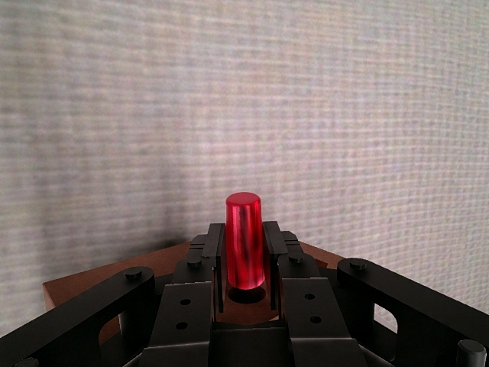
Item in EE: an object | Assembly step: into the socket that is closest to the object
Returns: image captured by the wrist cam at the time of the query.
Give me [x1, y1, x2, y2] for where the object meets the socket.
[170, 150, 350, 330]
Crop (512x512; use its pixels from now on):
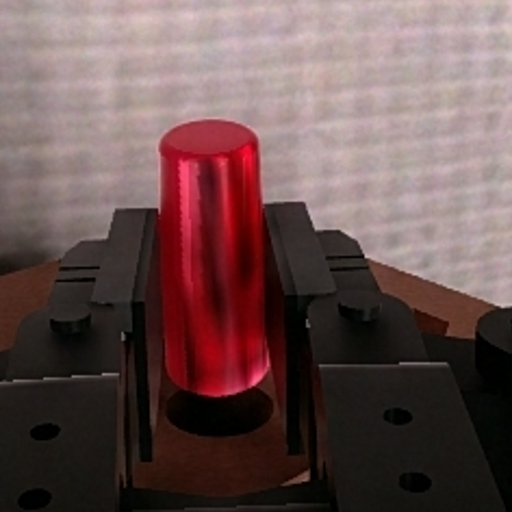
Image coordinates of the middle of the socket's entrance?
(219, 407)
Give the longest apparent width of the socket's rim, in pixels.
109
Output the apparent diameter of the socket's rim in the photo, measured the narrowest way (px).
56
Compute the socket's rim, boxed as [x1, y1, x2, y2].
[164, 380, 274, 437]
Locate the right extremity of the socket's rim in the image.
(274, 406)
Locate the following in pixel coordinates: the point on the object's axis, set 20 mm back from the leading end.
(213, 258)
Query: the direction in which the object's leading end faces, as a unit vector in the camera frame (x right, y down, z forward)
[0.03, 0.93, 0.37]
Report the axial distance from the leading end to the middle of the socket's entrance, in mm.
6.8
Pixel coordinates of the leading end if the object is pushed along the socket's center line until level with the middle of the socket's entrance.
(218, 400)
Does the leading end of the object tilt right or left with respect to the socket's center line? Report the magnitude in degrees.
1° right
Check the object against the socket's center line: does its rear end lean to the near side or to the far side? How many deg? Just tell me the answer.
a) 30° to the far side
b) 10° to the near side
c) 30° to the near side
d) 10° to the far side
b
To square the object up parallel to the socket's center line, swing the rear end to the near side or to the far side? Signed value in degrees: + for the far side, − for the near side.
10
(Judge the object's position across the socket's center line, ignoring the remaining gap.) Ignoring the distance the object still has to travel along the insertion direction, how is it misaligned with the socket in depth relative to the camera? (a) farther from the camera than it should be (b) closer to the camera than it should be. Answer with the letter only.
a
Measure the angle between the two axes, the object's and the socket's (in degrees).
10
